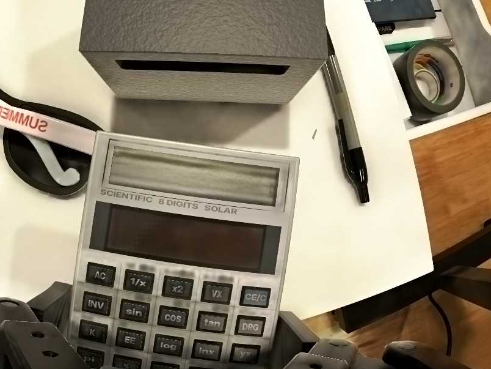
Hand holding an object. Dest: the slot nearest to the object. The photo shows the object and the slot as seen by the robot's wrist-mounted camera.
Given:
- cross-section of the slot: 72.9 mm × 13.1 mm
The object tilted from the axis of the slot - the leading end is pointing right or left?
Right
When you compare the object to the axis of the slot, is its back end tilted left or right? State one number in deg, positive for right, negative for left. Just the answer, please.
-5
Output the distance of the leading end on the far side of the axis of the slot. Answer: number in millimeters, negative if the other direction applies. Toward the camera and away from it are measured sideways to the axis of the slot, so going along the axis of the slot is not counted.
-23.6
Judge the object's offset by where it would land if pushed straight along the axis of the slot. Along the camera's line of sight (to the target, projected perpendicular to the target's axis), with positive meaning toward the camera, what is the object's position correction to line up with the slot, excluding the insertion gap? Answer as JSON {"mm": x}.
{"mm": -23.6}
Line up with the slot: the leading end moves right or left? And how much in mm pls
Right, 0.4 mm
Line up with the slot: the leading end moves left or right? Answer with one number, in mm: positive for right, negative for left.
0.4
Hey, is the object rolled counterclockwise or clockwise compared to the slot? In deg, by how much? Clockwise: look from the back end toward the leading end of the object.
Clockwise, 2 degrees
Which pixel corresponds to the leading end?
(198, 146)
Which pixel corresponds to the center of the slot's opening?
(202, 67)
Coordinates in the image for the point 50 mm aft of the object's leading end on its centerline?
(177, 289)
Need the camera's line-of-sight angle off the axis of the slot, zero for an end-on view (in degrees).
72 degrees
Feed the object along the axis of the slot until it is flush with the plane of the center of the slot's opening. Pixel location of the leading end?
(201, 46)
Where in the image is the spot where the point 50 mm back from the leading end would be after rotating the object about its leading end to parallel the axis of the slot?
(190, 289)
